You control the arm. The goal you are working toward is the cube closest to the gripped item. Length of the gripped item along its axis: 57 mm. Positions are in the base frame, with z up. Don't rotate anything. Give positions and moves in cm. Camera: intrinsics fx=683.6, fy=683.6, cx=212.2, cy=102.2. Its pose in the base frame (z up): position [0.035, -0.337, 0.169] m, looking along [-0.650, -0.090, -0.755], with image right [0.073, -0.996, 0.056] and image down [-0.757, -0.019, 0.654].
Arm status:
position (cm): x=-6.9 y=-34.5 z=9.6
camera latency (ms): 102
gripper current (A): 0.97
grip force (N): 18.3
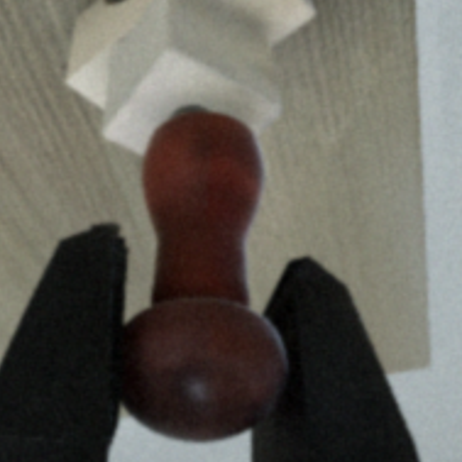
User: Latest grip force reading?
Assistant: 18.3 N
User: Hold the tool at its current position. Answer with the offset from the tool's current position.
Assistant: x=0.0 y=0.0 z=0.0
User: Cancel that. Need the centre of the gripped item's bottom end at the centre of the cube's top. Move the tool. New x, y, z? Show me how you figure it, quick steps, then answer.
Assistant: Now at x=-6.9 y=-34.5 z=9.6
Move by x=0.0 y=0.2 z=-0.8
x: -6.9 + 0.0 = -6.9
y: -34.5 + 0.2 = -34.3
z: 9.6 - 0.8 = 8.8
Final answer: x=-6.9 y=-34.3 z=8.8
